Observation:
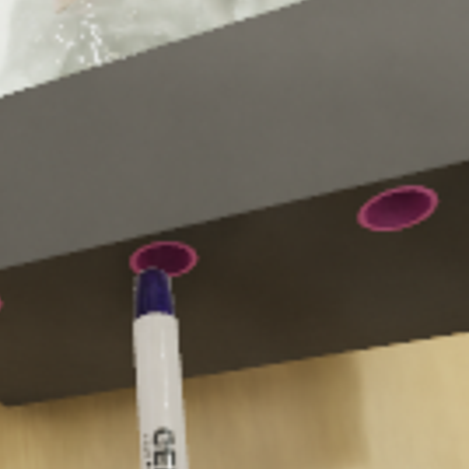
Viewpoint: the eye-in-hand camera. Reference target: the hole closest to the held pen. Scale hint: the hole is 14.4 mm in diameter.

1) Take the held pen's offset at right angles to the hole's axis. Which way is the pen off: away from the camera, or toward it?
toward
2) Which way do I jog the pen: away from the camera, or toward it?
away
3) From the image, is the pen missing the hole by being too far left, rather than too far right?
Yes
